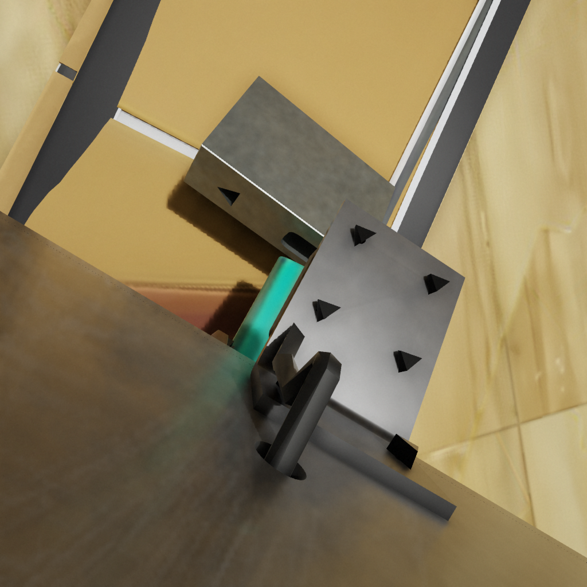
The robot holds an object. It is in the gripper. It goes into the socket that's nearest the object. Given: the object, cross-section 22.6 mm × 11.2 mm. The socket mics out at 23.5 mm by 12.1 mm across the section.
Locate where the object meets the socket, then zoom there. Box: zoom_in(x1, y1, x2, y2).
zoom_in(210, 180, 430, 400)
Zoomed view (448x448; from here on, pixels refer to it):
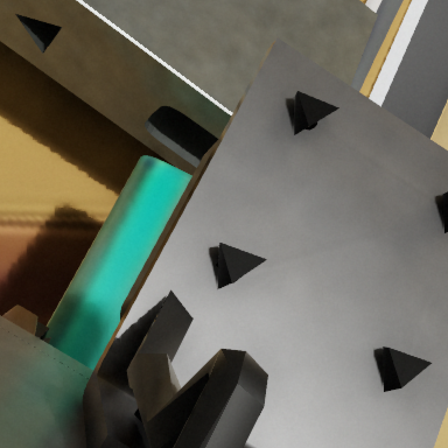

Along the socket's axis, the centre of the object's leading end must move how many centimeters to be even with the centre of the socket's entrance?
0.96 cm

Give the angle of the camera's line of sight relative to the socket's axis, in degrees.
51°

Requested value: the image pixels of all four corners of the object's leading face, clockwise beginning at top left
[148, 146], [241, 194], [225, 221], [135, 174]

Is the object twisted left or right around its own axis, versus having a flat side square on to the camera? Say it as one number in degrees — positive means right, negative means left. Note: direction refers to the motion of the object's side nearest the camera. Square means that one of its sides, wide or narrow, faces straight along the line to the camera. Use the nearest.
1

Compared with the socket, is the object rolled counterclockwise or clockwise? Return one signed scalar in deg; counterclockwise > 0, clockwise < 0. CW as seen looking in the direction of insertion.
14

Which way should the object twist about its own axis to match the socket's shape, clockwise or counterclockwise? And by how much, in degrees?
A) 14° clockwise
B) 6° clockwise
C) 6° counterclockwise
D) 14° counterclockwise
A

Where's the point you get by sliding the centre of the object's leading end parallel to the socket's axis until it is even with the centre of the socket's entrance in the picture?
[203, 152]

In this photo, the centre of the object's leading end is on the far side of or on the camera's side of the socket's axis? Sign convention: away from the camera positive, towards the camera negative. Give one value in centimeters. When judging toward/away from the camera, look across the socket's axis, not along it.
0.08

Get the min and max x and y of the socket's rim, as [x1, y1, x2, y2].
[144, 106, 249, 183]

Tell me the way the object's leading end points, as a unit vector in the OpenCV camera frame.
[0.37, -0.74, 0.56]

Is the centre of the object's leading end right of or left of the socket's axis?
Right

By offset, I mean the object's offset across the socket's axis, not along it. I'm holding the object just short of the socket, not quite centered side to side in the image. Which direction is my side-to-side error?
Rightward.

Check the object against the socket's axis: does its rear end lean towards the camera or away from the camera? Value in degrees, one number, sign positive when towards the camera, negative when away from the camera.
1

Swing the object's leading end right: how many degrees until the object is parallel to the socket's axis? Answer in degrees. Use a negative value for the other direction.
-1

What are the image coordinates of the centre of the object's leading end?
[187, 184]
